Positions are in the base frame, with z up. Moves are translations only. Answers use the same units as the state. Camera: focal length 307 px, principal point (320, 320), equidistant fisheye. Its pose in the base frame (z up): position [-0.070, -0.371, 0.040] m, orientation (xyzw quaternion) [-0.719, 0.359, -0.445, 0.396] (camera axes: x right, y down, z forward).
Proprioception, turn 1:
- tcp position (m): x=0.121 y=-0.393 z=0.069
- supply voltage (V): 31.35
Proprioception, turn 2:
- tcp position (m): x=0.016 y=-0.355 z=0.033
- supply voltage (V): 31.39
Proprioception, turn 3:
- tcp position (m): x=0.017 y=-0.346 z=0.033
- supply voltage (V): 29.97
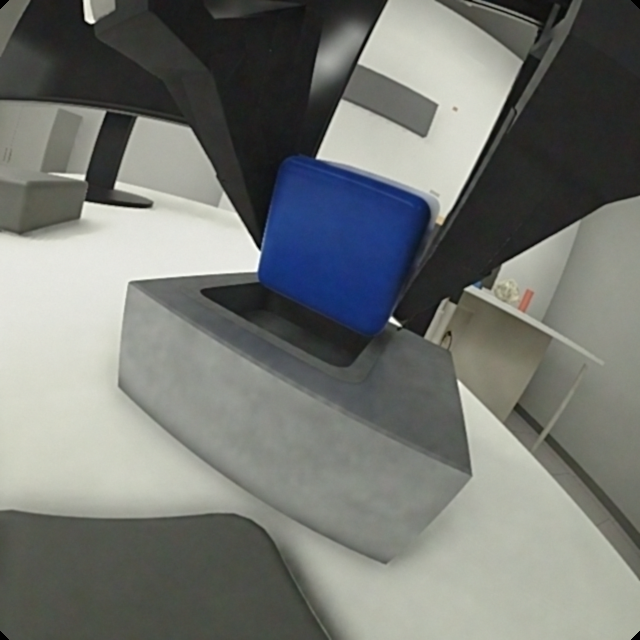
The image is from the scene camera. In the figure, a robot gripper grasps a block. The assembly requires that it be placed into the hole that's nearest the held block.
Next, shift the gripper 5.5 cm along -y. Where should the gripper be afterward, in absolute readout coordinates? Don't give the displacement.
x=0.017 y=-0.401 z=0.033

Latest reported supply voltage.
29.97 V

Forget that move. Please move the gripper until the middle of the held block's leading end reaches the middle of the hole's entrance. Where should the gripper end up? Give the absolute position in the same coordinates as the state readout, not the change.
x=-0.003 y=-0.343 z=0.027

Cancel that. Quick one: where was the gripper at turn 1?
x=0.121 y=-0.393 z=0.069
